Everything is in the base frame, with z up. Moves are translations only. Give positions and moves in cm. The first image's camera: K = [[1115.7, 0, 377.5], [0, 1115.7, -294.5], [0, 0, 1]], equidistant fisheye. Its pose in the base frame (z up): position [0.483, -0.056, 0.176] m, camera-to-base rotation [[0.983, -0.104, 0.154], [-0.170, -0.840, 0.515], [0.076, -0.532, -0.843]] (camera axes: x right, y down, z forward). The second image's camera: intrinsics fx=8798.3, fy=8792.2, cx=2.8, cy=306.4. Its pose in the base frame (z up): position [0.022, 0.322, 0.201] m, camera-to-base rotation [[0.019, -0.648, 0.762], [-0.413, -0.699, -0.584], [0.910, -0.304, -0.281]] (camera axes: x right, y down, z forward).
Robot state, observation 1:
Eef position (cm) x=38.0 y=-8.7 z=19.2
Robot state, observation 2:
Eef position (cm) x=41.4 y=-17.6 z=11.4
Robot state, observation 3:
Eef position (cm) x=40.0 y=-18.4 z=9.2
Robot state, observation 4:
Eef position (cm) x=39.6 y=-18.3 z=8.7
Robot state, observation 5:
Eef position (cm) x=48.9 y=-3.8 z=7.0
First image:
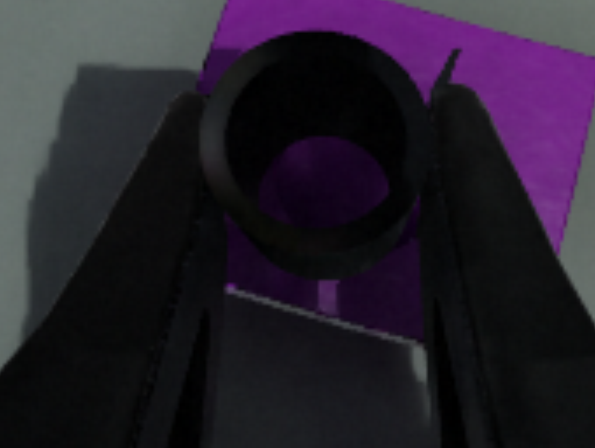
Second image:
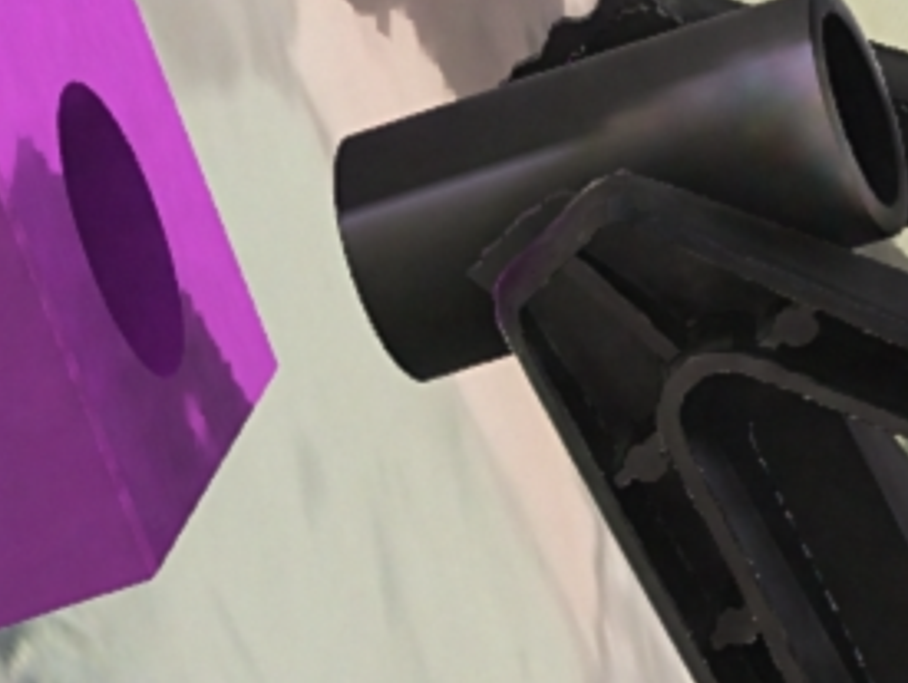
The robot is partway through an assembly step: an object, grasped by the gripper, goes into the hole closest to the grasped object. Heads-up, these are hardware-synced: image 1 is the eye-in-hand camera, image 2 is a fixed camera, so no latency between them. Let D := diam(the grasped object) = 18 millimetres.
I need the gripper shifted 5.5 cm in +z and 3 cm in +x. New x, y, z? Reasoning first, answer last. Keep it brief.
Now at x=48.9 y=-3.8 z=7.0
Move by x=3.0 y=0.0 z=5.5
x: 48.9 + 3.0 = 51.9
y: -3.8 + 0.0 = -3.8
z: 7.0 + 5.5 = 12.5
Answer: x=51.9 y=-3.8 z=12.5
